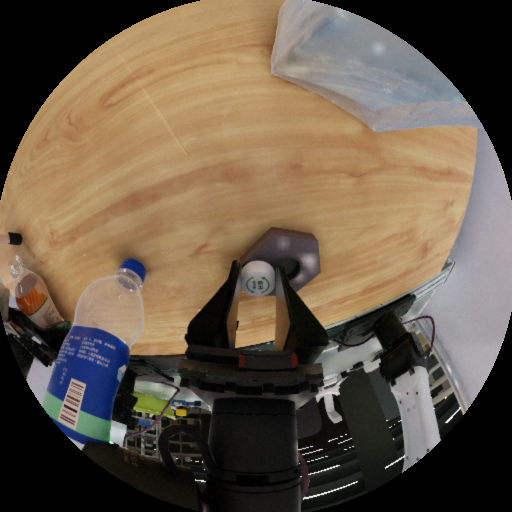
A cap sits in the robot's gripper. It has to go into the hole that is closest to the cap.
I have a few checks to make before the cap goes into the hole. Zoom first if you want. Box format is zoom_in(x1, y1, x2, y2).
zoom_in(180, 190, 330, 340)
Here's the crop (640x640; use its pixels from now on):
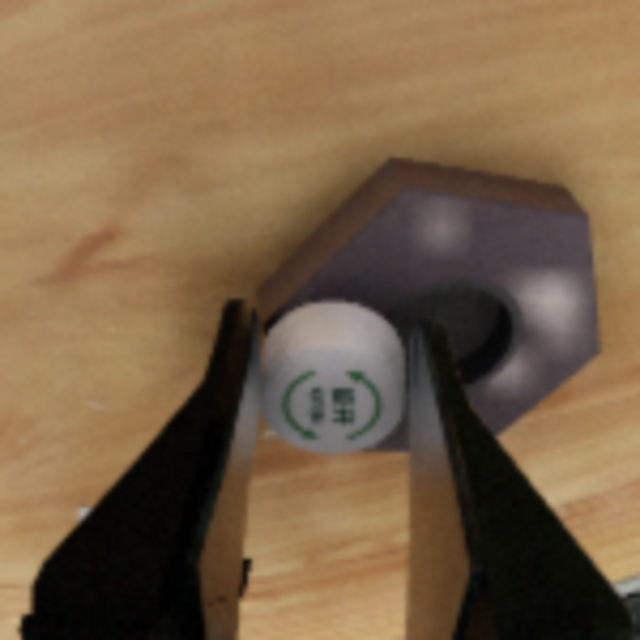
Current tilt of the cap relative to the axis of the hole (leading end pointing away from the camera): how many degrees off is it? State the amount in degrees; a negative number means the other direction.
6
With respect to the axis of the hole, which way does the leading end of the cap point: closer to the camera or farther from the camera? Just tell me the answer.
Farther
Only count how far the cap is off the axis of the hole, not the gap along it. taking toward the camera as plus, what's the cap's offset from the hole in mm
+10.0 mm
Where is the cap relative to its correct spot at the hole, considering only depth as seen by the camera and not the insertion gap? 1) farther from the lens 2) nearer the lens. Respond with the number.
2
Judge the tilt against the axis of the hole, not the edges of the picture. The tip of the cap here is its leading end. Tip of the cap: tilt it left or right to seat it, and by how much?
Left by 8°
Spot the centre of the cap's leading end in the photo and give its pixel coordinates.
(332, 359)
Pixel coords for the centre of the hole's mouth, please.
(447, 343)
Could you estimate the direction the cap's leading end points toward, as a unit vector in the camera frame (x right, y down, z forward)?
[0.02, -0.54, 0.84]
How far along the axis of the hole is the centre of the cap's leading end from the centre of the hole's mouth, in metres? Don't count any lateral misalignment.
0.0040 m
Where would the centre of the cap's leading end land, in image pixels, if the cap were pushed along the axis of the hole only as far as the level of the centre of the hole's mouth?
(330, 347)
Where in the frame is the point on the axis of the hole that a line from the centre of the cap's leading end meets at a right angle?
(452, 354)
